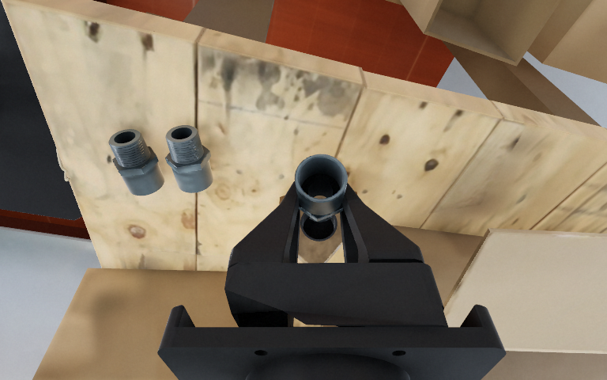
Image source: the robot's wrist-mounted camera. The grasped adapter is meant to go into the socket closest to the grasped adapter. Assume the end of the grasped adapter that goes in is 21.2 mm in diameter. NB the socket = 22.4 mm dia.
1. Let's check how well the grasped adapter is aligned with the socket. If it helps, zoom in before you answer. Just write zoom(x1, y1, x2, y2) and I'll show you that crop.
zoom(260, 150, 360, 250)
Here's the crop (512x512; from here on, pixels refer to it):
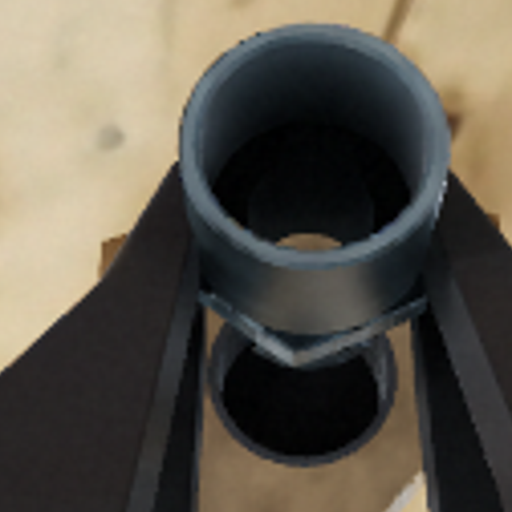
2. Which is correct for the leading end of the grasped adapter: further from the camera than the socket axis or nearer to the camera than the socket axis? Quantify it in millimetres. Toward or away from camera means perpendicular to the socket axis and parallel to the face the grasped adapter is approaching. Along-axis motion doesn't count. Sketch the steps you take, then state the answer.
Leading end at (307, 286), socket at (302, 373)
Gap along the axis ≈ 29.2 mm
Pushed straight in, it lands at (302, 354)
Its miss has a component of 19.8 px further from the camera
Scale that way ≈ 7.24 px/mm
Offset = 19.8 / 7.24 = 2.7 mm
So: Further, 2.7 mm
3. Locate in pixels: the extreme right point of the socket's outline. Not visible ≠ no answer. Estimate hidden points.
(387, 380)
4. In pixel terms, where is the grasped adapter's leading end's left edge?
(219, 279)
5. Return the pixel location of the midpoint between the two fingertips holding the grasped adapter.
(306, 200)
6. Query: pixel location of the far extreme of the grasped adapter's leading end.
(314, 205)
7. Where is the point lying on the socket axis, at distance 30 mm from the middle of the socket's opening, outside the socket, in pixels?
(307, 306)
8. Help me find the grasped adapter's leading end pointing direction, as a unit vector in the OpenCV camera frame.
[0.03, 0.37, 0.93]
